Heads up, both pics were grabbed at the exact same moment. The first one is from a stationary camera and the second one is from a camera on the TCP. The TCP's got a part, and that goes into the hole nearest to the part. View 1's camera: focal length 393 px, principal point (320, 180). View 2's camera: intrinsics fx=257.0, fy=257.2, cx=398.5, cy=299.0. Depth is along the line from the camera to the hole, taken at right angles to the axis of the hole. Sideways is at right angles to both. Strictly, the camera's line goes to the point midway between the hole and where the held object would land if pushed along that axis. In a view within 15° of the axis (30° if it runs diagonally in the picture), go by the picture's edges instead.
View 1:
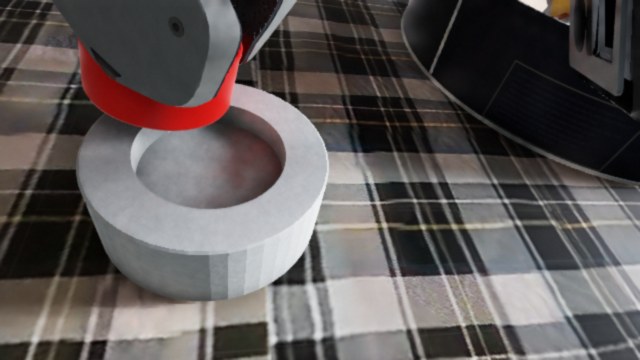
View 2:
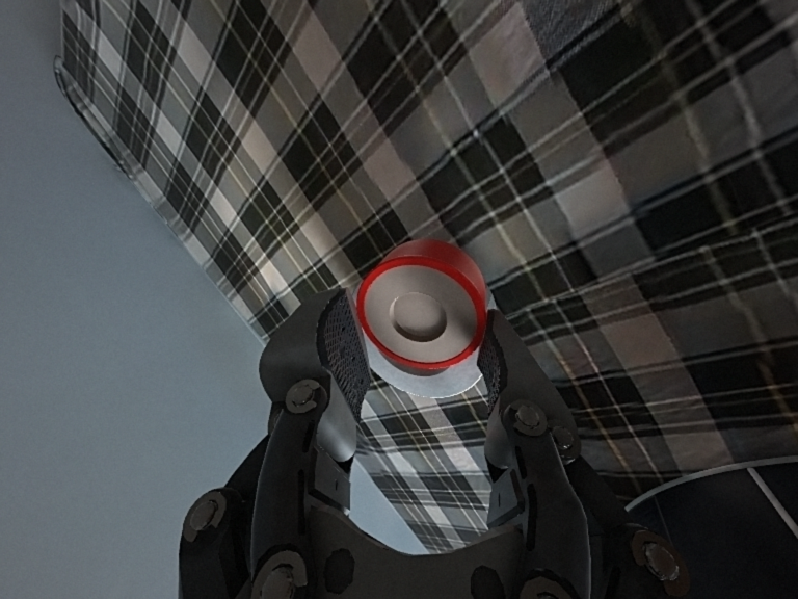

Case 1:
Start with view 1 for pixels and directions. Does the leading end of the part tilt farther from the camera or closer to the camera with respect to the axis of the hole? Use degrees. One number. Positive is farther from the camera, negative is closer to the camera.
-3
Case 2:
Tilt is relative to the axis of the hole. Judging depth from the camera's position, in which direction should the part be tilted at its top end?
Toward the camera's position
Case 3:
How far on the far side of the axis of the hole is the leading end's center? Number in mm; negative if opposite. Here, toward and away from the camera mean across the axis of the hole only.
+29.6
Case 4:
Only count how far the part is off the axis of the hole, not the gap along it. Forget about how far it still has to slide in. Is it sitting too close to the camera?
No
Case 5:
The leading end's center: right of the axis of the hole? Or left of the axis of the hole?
Left
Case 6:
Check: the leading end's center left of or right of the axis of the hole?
Left
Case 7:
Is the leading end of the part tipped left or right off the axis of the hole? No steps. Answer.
Left
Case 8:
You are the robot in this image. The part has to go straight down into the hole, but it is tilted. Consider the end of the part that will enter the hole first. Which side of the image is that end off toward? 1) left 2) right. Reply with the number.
1
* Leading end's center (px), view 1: (161, 89)
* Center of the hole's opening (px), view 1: (212, 149)
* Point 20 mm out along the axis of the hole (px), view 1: (210, 104)
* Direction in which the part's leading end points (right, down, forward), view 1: [-0.31, 0.70, 0.64]
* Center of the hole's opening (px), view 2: (410, 337)
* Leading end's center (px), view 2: (428, 291)
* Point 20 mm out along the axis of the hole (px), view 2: (395, 358)
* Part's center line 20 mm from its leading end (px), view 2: (419, 313)
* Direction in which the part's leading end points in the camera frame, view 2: [0.28, -0.48, 0.83]
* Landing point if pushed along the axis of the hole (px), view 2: (431, 288)
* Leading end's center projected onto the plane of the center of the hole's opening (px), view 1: (162, 99)
